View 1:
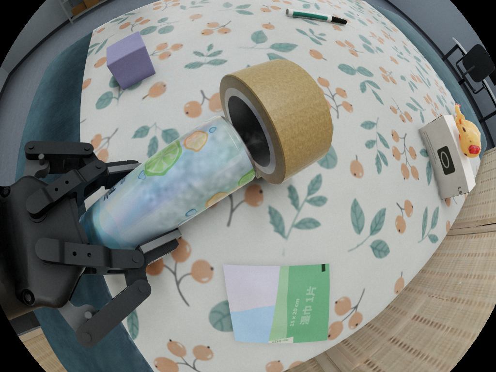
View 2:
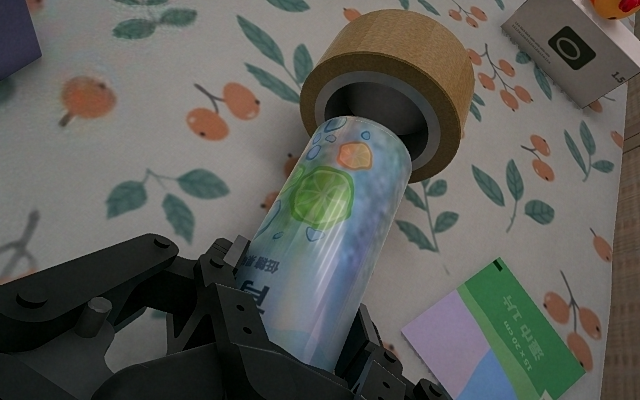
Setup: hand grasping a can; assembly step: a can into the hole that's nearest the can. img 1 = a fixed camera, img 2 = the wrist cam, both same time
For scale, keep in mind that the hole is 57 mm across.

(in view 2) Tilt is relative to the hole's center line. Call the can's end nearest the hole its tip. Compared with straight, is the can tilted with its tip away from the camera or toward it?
It's tilted with its tip toward the camera.
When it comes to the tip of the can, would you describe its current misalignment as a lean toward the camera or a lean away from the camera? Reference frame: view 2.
Toward
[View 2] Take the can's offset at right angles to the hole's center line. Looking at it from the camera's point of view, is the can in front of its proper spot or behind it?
behind
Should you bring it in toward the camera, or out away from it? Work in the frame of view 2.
In toward the camera
